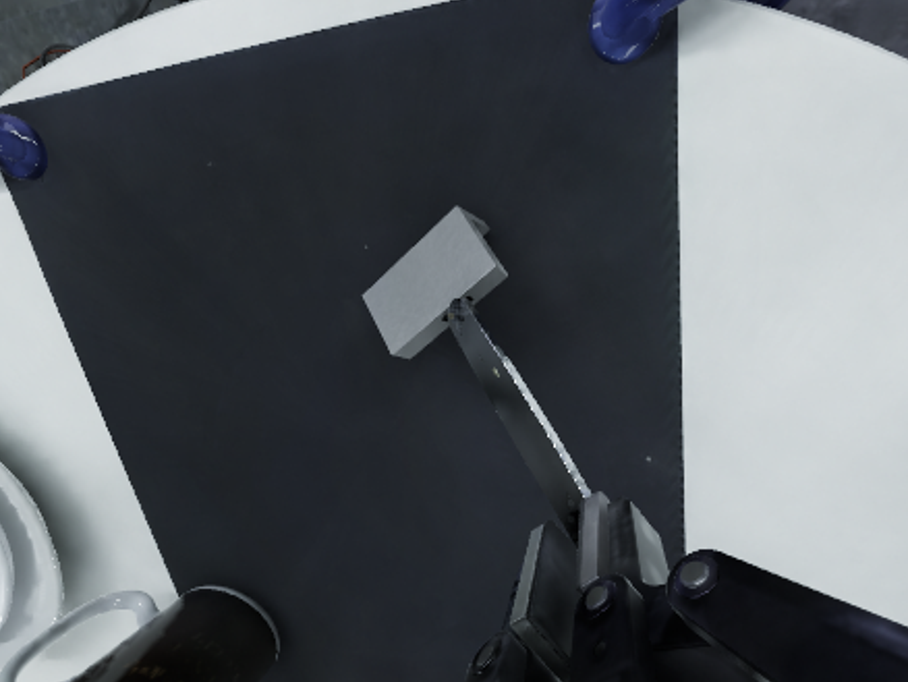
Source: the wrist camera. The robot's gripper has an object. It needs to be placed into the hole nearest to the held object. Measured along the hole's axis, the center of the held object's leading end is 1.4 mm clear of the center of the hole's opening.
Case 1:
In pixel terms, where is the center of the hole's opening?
(457, 309)
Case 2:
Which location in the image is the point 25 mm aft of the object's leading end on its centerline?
(484, 354)
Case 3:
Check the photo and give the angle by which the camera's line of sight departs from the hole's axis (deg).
57
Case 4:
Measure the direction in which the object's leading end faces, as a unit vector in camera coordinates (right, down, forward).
[-0.51, -0.80, 0.33]
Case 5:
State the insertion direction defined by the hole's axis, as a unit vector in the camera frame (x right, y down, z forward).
[-0.50, -0.81, 0.31]
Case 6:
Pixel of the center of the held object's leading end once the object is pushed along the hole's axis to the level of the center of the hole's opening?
(452, 301)
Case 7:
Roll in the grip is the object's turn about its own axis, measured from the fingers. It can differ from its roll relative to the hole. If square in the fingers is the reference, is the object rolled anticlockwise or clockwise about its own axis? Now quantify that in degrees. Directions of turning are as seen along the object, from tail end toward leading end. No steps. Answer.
21 degrees anticlockwise
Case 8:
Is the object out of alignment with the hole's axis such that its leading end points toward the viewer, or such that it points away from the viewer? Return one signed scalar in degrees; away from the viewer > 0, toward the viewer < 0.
1
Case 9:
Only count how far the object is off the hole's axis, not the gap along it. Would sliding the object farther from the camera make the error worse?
No
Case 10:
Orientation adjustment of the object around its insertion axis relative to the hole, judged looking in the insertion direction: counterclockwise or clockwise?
clockwise
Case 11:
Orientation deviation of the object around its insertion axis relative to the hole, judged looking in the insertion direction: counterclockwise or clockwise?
counterclockwise
